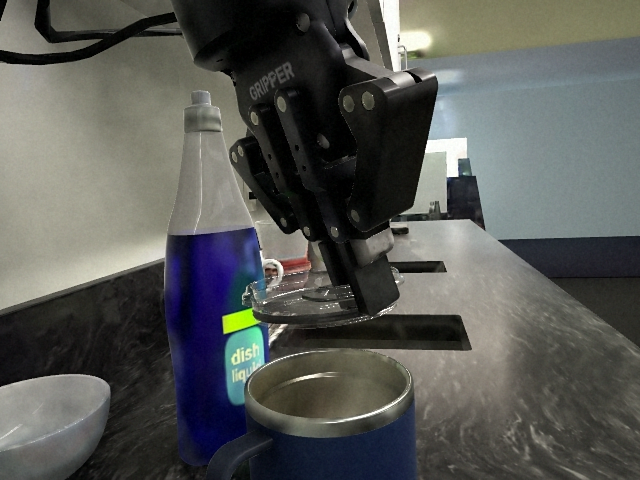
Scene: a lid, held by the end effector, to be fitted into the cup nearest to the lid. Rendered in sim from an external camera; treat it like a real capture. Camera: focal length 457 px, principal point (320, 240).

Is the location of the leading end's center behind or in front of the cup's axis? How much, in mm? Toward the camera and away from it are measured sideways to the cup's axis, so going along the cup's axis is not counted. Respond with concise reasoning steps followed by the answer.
Leading end at (325, 310), cup at (328, 377)
Gap along the axis ≈ 32.1 mm
Pushed straight in, it lands at (328, 364)
Its miss has a component of 12.9 px away from the viewer
Scale that way ≈ 0.74 px/mm
Offset = 12.9 / 0.74 = 17.4 mm
So: 17.4 mm behind
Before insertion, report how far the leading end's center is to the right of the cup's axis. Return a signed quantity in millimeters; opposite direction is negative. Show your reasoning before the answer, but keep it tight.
Leading end at (325, 310), cup at (328, 377)
Gap along the axis ≈ 32.1 mm
Pushed straight in, it lands at (328, 364)
Its miss has a component of 1.2 px to the right
Scale that way ≈ 1.81 px/mm
Offset = 1.2 / 1.81 = 0.7 mm
So: +0.7
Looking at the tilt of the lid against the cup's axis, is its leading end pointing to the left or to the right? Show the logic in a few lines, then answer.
Leading end at (325, 310)
10 mm back along its center line: (323, 292)
If it were straight, that would be at (324, 292)
The difference has a component of 1.0 px to the left
At about 1.78 px/mm, that's 1.0 / 1.78 = 0.6 mm
Its top leans asin(0.6 / 10) = 3° that way, so its leading end points to the right
So: Right
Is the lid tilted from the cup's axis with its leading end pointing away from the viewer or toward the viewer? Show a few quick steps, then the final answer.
If it were straight, the lid would be seen about 74° from end-on
It's seen about 78° from end-on
Its top leans 78 - 74 = 4° away from the viewer, so its leading end points toward the viewer
So: Toward
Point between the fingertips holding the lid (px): (371, 303)
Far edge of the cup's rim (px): (326, 349)
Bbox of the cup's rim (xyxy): [249, 349, 406, 417]
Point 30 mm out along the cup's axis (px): (325, 323)
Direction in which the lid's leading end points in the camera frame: [0.11, 0.99, 0.05]
